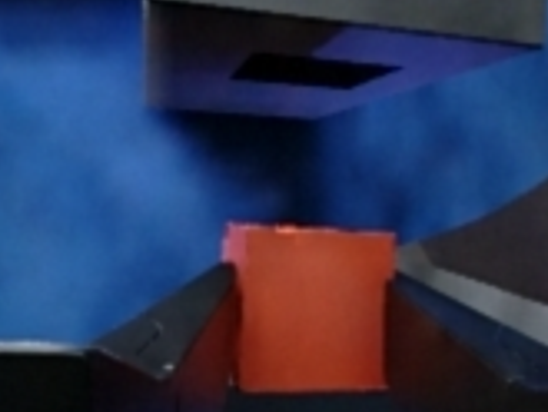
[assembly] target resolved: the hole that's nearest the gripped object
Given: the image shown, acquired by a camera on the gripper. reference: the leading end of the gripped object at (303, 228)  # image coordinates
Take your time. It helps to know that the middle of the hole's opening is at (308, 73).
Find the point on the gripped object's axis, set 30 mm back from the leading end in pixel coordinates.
(295, 368)
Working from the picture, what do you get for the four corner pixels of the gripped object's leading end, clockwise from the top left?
(226, 223), (344, 229), (396, 234), (247, 226)
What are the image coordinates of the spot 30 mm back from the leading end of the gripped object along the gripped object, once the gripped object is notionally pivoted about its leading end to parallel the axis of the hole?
(297, 364)
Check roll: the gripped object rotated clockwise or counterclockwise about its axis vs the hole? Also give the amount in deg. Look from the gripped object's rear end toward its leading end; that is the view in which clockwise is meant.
counterclockwise, 1.2°
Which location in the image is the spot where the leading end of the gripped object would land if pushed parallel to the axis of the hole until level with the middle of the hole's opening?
(309, 73)
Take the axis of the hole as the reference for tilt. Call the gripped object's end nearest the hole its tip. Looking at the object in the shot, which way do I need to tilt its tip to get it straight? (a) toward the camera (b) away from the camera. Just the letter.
a
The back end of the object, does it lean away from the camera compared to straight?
No
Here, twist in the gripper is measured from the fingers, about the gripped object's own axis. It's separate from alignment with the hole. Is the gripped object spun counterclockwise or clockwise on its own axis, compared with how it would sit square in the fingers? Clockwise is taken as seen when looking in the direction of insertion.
clockwise
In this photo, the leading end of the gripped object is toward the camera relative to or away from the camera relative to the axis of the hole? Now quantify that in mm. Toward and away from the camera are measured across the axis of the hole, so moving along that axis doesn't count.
Unclear from this view: probably between 12.0 mm toward and 3.0 mm away. I'd look again from closer, or from another side.
